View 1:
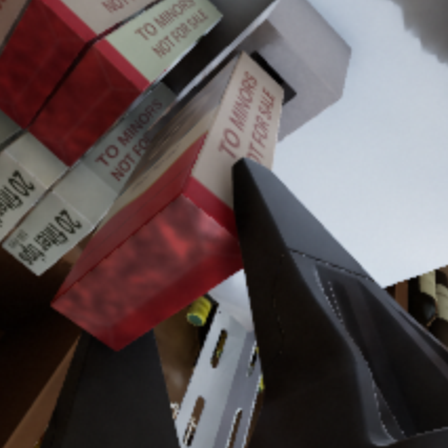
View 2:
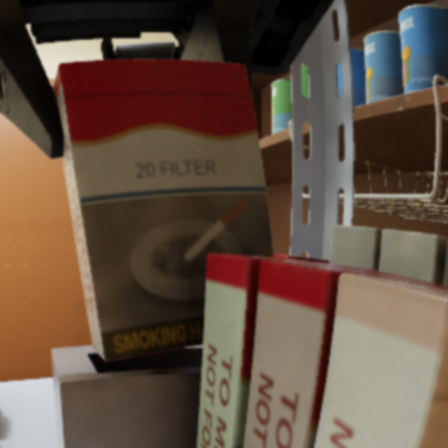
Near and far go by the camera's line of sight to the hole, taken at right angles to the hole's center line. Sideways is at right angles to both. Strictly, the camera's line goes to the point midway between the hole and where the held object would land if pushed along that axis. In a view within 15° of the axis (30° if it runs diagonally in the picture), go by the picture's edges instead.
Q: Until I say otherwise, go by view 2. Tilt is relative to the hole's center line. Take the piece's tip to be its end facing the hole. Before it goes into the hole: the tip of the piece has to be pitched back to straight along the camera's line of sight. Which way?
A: Away from the lens

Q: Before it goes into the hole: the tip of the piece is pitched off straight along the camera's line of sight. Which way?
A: Toward the lens

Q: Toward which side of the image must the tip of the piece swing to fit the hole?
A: Left

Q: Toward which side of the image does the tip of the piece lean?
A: Right

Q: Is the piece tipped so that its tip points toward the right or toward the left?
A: Its tip points toward the right.

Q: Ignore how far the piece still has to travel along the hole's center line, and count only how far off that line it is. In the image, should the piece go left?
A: Yes

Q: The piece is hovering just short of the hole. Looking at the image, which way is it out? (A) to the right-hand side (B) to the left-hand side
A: A

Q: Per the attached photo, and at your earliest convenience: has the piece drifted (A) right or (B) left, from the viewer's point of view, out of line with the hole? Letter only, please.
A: A

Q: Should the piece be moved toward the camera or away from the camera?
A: away from the camera
